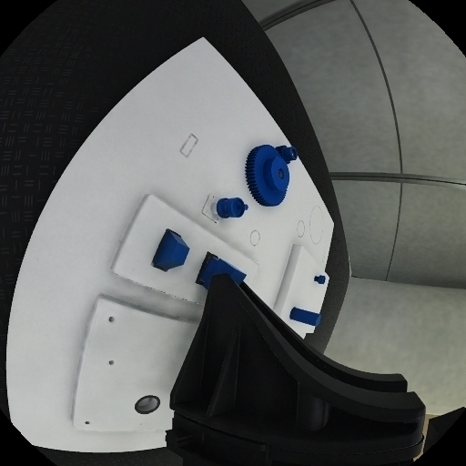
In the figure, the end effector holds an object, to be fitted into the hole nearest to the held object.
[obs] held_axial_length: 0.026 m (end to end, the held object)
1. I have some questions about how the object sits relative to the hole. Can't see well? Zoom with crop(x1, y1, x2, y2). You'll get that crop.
crop(150, 220, 250, 320)
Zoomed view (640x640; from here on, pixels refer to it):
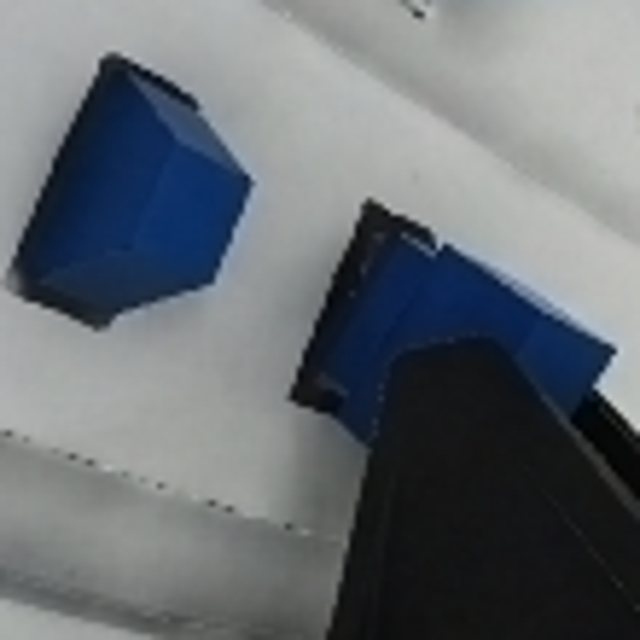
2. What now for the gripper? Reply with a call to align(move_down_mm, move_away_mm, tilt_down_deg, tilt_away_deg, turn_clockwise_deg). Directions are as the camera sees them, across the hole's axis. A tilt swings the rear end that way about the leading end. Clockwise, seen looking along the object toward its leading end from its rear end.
align(1.6, 3.0, -16, 0, 0)
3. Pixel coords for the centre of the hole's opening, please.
(377, 320)
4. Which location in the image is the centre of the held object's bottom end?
(376, 305)
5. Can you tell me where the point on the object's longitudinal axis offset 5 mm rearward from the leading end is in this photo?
(401, 326)
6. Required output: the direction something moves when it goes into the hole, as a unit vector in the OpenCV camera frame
[-0.71, -0.05, 0.70]
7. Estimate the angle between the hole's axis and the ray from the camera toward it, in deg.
41 degrees
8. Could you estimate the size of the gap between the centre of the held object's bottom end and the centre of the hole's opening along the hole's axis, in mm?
2.8 mm
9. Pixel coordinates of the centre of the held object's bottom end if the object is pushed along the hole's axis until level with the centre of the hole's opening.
(361, 301)
